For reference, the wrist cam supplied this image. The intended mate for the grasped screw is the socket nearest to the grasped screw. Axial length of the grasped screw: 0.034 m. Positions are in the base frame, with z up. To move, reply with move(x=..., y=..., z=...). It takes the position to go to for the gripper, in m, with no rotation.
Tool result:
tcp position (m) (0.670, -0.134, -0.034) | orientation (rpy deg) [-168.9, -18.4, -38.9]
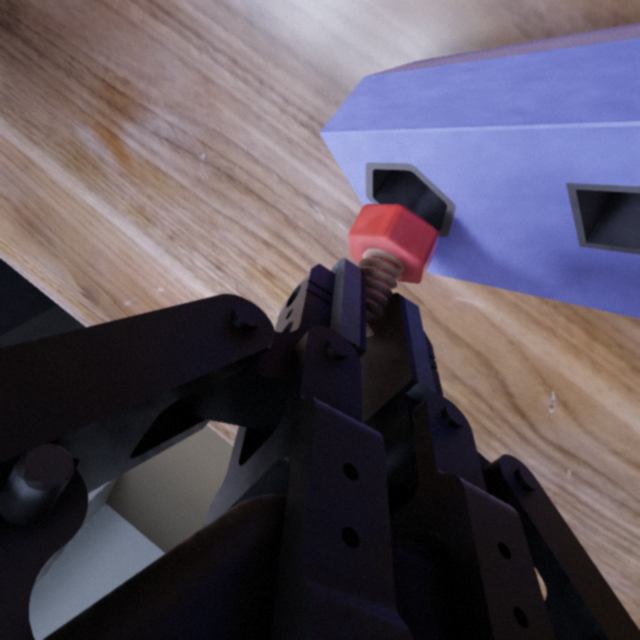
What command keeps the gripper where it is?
move(x=0.670, y=-0.134, z=-0.034)
